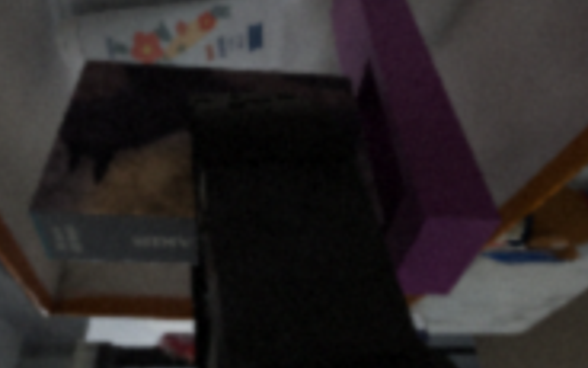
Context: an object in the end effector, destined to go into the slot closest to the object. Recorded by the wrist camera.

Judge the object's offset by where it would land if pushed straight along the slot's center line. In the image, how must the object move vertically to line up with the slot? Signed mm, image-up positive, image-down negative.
+7.1 mm
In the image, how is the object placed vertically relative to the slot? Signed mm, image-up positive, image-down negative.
-7.1 mm
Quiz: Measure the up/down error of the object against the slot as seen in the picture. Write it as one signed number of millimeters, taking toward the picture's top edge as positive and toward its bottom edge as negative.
-7.1 mm
